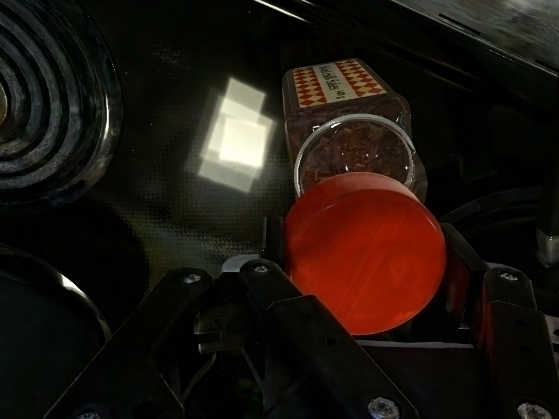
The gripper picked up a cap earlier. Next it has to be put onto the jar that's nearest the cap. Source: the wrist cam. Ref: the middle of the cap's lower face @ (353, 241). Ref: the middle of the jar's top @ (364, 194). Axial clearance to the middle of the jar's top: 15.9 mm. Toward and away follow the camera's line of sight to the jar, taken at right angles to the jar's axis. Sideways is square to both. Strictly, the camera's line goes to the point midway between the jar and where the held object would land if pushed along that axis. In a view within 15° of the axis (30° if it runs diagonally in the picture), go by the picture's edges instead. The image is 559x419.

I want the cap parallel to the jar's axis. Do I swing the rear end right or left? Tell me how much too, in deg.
5° left
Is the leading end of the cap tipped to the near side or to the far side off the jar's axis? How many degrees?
5° to the far side
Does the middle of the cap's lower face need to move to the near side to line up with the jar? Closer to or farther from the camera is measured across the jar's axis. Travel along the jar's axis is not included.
Yes
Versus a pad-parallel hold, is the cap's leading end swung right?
No
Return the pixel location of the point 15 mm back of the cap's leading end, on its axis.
(362, 260)
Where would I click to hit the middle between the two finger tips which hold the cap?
(352, 239)
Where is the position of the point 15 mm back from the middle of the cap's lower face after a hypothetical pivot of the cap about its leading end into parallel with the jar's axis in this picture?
(360, 264)
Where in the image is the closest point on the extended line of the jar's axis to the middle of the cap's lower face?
(371, 212)
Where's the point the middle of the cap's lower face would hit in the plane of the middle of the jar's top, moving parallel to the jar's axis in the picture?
(347, 221)
